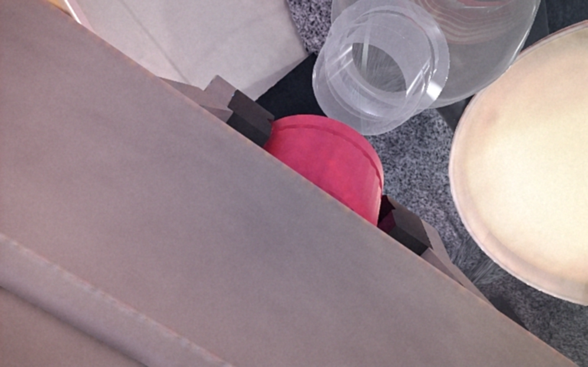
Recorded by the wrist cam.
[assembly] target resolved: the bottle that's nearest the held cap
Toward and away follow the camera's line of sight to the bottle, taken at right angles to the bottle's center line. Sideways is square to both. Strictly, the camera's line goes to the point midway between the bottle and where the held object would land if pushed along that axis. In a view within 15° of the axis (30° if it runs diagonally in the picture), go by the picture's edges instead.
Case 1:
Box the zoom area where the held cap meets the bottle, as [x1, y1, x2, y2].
[180, 0, 460, 280]
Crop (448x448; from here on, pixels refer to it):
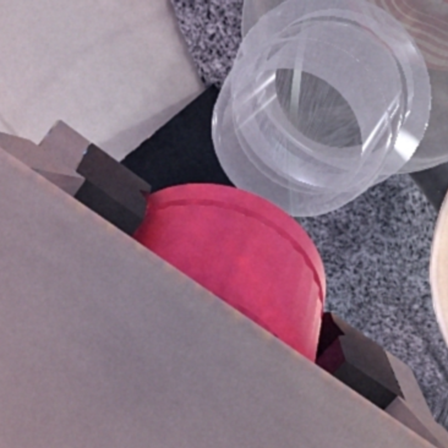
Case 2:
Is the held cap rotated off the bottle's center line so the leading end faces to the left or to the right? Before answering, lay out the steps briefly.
Leading end at [212, 281]
10 mm back along its center line: [198, 327]
If it were straight, that would be at [181, 320]
The difference has a component of 17.4 px to the right
At about 7.72 px/mm, that's 17.4 / 7.72 = 2.3 mm
Its rear end leans asin(2.3 / 10) = 13° that way, so its leading end points to the left
Answer: left
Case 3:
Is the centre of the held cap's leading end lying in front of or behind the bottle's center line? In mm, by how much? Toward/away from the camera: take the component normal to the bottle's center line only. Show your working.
Leading end at [212, 281], bottle at [289, 140]
Gap along the axis ≈ 20.8 mm
Pushed straight on, it lands at [266, 213]
Its miss has a component of 71.4 px away from the viewer
Scale that way ≈ 5.66 px/mm
Offset = 71.4 / 5.66 = 12.6 mm
Answer: behind, 12.6 mm
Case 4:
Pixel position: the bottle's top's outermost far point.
[244, 197]
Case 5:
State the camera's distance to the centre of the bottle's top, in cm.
12.8 cm
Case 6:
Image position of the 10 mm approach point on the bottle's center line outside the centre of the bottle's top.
[265, 168]
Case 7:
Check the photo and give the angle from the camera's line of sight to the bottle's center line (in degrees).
30°
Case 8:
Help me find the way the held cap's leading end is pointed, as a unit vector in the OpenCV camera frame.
[0.20, -0.60, 0.77]
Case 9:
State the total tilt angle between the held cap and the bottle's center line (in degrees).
14°
